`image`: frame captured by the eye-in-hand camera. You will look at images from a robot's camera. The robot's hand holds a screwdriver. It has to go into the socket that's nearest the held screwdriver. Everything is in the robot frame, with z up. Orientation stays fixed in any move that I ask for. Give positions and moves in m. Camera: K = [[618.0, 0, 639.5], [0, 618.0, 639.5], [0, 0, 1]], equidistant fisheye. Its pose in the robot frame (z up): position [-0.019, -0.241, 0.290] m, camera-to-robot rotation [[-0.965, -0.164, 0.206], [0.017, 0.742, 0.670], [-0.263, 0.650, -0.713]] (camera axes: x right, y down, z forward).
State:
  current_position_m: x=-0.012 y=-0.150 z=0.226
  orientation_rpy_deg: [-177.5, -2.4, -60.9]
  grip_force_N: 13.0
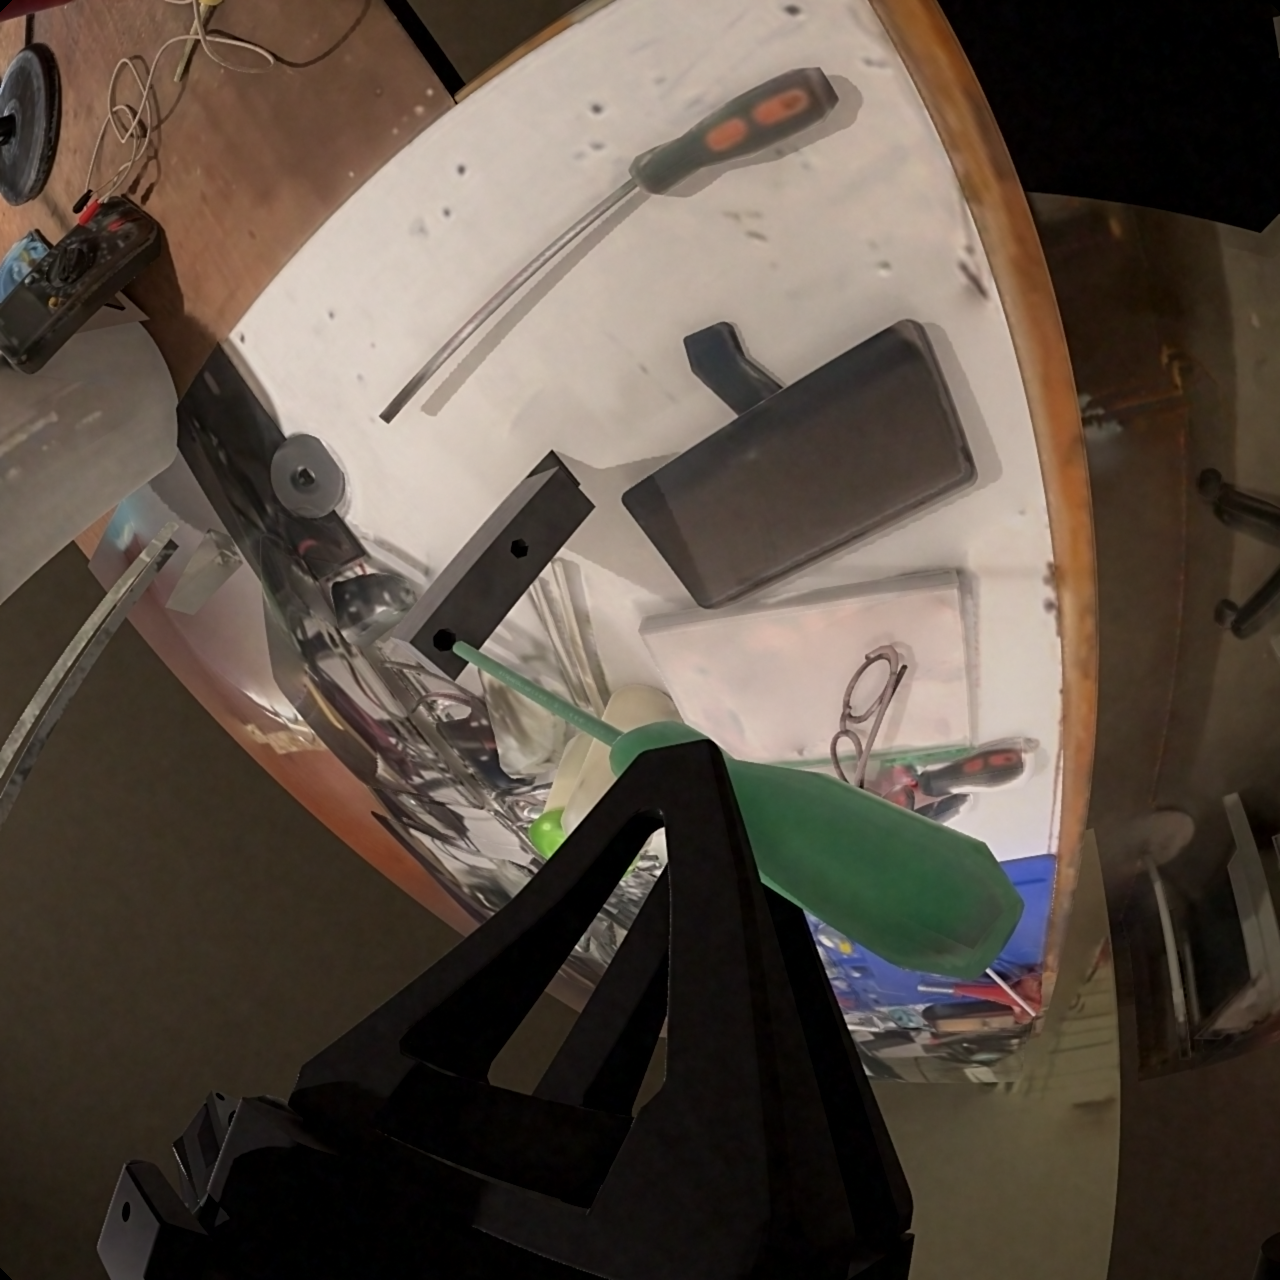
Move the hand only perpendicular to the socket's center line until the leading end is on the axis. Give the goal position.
x=-0.011 y=-0.152 z=0.226
